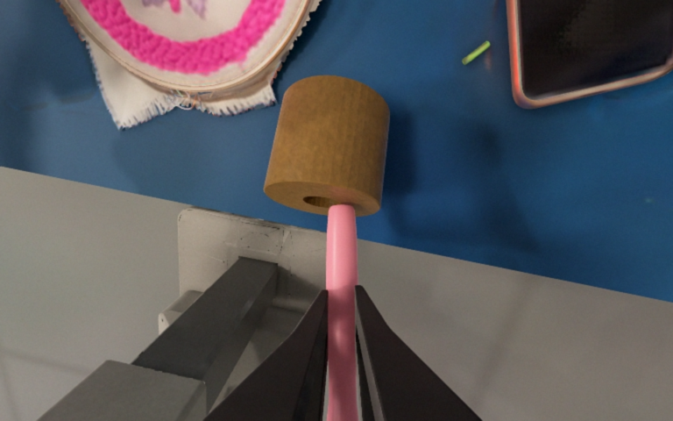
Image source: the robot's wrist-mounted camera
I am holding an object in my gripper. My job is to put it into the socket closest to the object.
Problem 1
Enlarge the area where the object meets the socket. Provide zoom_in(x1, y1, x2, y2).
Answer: zoom_in(260, 190, 410, 340)
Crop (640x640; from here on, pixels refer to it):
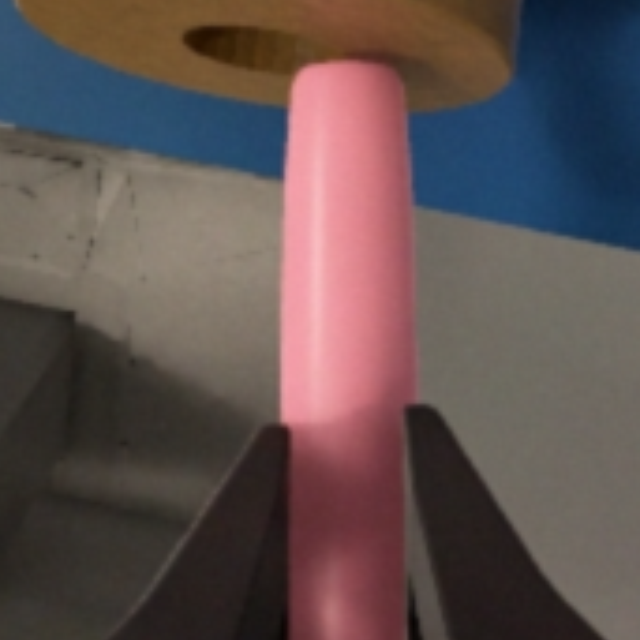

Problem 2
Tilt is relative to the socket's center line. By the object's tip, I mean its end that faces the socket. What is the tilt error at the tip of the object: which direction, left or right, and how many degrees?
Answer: Left, 8.0°

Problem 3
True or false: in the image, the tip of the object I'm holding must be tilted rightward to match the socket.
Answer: True

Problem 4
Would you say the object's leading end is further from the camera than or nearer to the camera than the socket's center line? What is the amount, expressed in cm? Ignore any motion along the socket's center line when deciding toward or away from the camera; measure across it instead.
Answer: 0.62 cm nearer

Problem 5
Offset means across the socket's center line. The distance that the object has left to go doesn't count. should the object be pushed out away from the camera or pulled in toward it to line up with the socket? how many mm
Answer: pushed out away from the camera, 6.2 mm

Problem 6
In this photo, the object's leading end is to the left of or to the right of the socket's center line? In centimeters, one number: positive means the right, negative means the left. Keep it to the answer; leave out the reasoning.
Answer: 0.92
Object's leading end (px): (347, 73)
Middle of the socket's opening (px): (264, 51)
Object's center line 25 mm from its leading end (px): (348, 316)
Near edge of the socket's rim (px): (264, 28)
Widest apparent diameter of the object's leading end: 112 px
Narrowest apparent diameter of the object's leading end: 27 px
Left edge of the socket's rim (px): (181, 39)
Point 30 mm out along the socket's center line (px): (221, 325)
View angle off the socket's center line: 75.1°
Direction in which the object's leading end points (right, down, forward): [0.00, -0.97, 0.23]
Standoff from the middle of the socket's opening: 0.27 cm
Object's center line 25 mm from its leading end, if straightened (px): (314, 313)
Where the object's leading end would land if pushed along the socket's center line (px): (350, 49)
